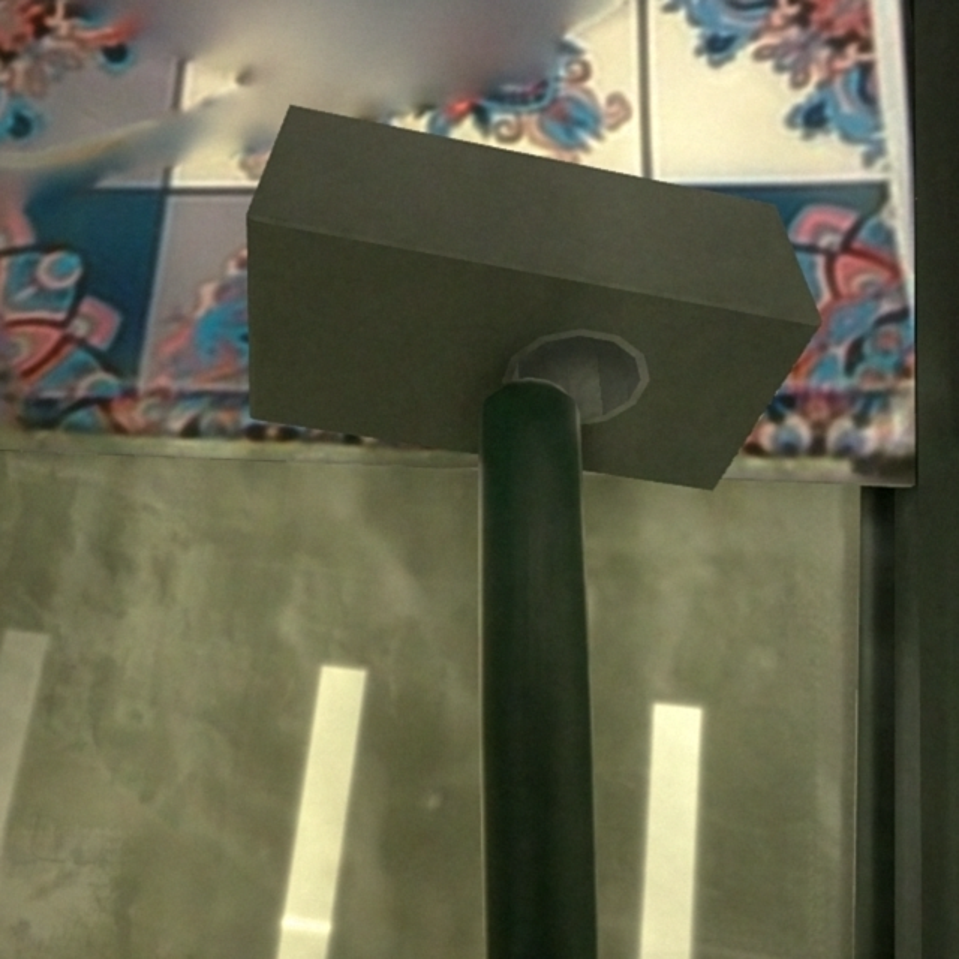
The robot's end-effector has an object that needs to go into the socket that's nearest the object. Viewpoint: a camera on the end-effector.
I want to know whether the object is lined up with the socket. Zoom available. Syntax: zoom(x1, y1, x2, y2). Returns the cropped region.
zoom(280, 250, 760, 730)
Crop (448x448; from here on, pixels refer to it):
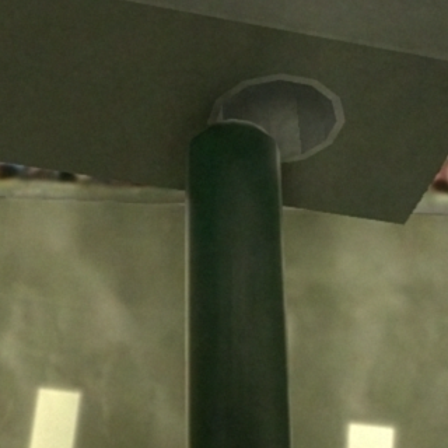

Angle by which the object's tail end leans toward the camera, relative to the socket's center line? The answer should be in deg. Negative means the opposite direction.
-8.4

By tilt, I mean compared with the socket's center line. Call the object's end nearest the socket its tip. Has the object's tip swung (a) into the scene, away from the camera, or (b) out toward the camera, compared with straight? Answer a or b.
b

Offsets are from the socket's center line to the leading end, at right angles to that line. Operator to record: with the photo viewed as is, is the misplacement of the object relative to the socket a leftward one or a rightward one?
Leftward

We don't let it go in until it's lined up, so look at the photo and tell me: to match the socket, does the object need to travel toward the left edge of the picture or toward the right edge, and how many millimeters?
Toward the right edge, 6.5 mm

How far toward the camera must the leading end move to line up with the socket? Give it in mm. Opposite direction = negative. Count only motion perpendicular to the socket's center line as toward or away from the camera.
0.0
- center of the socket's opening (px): [275, 121]
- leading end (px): [231, 133]
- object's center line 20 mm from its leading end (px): [234, 250]
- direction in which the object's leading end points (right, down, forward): [0.02, -0.84, 0.54]
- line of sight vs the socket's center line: 42.0°
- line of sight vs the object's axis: 51.0°
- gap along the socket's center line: 1.9 mm
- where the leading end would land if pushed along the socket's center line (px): [231, 124]
